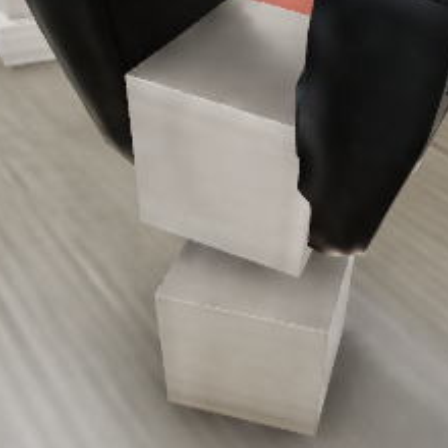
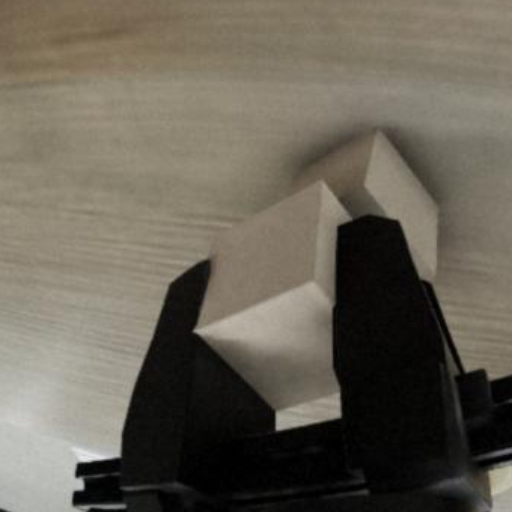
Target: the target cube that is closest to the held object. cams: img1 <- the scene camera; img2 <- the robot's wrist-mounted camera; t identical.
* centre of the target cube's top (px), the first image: [264, 255]
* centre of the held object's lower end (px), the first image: [251, 197]
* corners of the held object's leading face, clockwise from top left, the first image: [213, 130], [350, 174], [298, 279], [140, 222]
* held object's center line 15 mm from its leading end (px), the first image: [256, 128]
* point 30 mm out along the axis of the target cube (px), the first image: [268, 94]
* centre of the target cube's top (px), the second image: [350, 258]
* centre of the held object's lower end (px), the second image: [303, 253]
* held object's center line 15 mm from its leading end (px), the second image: [297, 303]
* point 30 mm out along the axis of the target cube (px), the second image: [326, 359]
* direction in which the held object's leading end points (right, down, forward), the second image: [0.07, -0.69, 0.72]
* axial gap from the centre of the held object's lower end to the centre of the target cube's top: 0.49 cm
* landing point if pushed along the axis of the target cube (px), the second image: [307, 239]
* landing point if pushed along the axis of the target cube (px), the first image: [251, 219]
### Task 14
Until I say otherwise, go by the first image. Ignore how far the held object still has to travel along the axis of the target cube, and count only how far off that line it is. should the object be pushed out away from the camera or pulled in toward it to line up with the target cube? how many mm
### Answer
pulled in toward the camera, 10.3 mm
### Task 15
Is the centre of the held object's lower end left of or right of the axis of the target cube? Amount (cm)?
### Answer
0.24 cm left
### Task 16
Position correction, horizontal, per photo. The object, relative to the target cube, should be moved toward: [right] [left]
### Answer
Right
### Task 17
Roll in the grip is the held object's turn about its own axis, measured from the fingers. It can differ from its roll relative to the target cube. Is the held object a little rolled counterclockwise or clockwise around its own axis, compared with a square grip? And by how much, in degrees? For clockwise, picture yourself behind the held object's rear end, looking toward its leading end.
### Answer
6.3° counterclockwise
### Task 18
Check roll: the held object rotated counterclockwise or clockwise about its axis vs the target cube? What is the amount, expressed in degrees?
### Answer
5.9° clockwise
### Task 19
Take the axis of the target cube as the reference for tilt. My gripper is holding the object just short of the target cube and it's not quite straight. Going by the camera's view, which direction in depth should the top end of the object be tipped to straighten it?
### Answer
Away from the camera
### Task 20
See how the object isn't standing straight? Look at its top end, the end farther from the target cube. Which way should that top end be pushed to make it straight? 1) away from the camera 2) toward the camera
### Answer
1
